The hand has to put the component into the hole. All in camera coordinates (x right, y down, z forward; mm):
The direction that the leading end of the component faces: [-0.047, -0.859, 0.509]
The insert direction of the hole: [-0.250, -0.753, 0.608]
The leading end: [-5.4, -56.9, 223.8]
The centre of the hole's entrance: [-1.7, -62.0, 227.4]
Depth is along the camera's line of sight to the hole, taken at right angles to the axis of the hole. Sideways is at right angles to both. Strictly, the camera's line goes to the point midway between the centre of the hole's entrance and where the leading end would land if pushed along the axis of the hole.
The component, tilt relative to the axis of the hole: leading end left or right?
right

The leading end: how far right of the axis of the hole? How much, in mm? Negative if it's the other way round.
-5

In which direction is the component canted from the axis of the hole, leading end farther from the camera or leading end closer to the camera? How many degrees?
closer, 5 degrees
